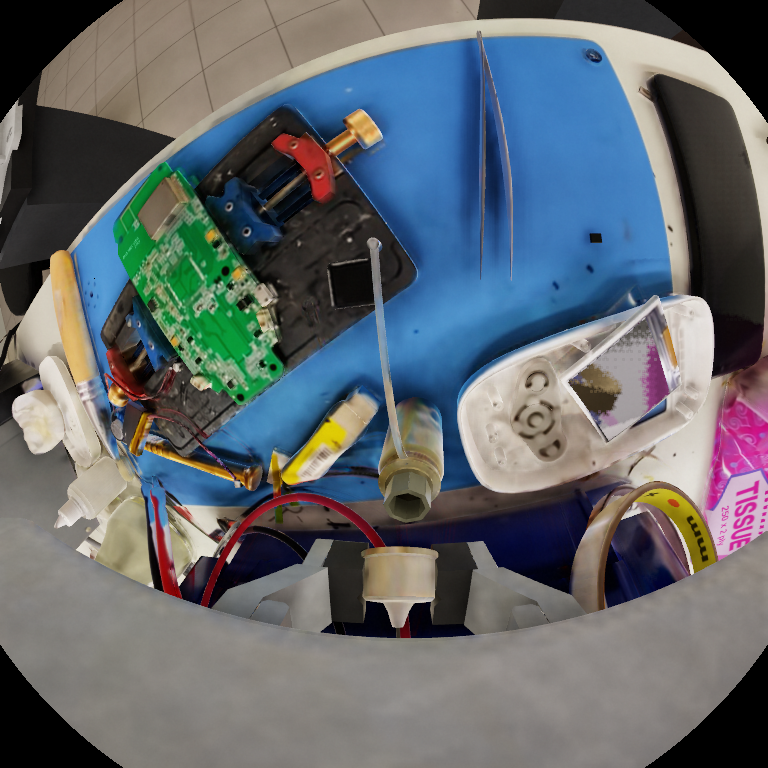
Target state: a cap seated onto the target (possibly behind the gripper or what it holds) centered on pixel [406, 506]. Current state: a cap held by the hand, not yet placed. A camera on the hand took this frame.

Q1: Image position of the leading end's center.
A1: (399, 554)
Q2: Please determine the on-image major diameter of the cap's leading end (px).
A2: 77
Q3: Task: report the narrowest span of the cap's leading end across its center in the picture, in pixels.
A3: 14
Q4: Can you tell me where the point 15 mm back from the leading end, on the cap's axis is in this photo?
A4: (398, 610)
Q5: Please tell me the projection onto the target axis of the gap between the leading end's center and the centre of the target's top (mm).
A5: 16.6
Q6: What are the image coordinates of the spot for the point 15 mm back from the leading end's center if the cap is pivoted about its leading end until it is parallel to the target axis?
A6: (392, 603)
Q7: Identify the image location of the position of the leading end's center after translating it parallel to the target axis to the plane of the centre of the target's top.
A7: (405, 511)
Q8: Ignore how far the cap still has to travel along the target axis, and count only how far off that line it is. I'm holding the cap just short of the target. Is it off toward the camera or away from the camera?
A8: It's off away from the camera.
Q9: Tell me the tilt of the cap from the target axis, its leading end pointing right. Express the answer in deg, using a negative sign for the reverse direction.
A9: -6.0
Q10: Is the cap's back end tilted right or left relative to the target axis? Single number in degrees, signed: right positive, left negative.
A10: 6.0
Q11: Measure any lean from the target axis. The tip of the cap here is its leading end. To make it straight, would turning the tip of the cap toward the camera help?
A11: No
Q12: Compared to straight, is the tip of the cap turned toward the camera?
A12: Yes
